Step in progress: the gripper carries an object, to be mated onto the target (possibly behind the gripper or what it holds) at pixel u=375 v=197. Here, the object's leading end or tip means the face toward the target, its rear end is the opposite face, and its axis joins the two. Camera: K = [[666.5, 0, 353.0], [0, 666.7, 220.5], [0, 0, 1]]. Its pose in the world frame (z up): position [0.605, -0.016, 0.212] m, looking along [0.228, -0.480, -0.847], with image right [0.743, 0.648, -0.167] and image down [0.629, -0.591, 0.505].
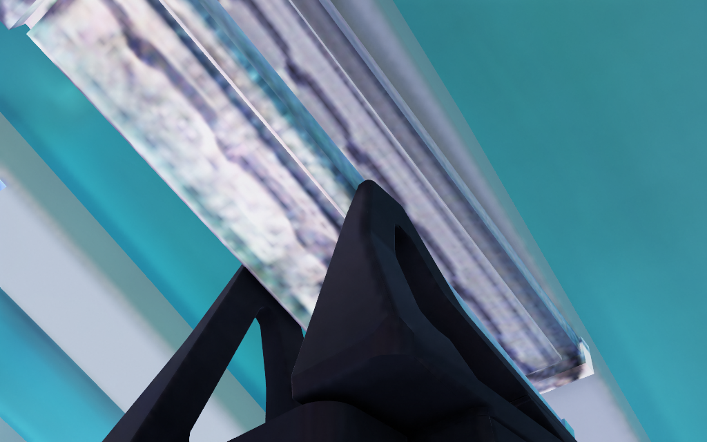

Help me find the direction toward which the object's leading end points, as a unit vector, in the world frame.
[0.01, -0.02, -1.00]
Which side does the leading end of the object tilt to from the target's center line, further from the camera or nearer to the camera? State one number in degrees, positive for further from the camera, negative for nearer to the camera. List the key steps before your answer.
If it were straight, the object would be seen about 34° from end-on
It's seen about 33° from end-on
Its rear end leans 34 - 33 = 1° nearer to the camera, so its leading end points further from the camera
Answer: 1
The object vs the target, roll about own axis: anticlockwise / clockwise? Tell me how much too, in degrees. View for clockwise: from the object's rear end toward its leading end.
anticlockwise, 1°
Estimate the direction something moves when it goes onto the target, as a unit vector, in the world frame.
[0.00, 0.00, -1.00]
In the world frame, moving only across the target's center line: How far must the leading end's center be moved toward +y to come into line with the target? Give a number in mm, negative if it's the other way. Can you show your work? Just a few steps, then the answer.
Move to the right ≈ 9.3 mm, along [0.90, 0.43, 0.00]
Move further from the camera ≈ 0.2 mm, along [0.43, -0.90, 0.00]
y: 9.3 × 0.43 + 0.2 × -0.9 = 3.8 mm
Answer: 3.8
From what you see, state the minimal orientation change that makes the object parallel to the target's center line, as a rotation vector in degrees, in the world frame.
[1, 1, 0]
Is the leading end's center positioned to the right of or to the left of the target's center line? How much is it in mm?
left, 9.3 mm
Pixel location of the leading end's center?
(328, 236)
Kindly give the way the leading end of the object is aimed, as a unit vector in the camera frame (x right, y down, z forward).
[0.17, -0.48, 0.86]
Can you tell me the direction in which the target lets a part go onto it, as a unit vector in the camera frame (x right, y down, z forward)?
[0.17, -0.50, 0.85]
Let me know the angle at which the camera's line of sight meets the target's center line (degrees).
30°
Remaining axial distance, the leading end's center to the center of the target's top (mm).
28.9 mm
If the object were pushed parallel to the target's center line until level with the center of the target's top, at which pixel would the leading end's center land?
(347, 187)
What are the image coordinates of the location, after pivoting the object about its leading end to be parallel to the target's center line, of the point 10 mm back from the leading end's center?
(320, 257)
